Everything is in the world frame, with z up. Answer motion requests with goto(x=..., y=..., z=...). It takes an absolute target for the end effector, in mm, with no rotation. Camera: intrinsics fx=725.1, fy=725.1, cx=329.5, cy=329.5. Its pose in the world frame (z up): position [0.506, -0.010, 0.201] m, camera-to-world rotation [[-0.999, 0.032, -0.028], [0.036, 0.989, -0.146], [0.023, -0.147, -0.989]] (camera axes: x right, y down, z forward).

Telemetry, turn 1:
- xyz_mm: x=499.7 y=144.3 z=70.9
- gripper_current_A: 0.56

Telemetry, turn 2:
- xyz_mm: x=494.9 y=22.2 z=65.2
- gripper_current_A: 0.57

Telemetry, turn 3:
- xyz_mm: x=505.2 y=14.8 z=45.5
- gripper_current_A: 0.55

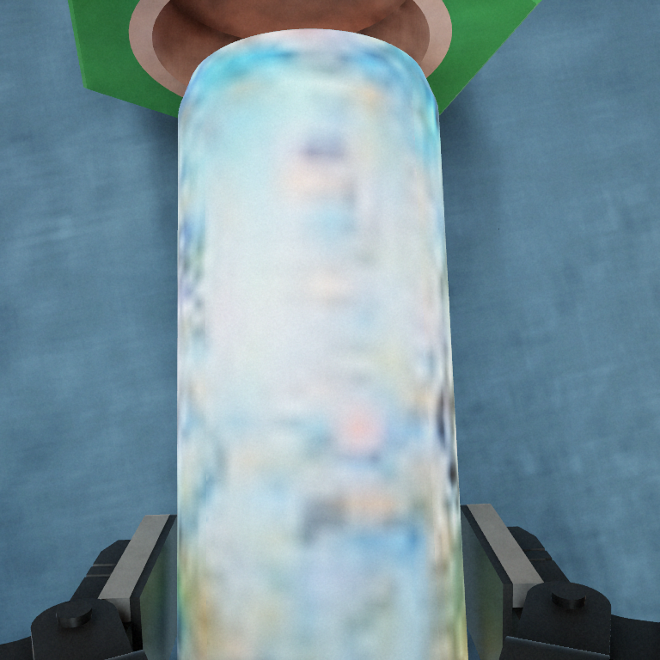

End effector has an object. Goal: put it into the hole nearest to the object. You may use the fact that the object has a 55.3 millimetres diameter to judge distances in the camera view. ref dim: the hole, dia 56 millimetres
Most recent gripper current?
0.55 A
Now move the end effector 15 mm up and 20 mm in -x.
goto(x=485.2, y=14.8, z=60.5)
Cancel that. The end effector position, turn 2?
x=494.9 y=22.2 z=65.2
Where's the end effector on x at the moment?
505.2
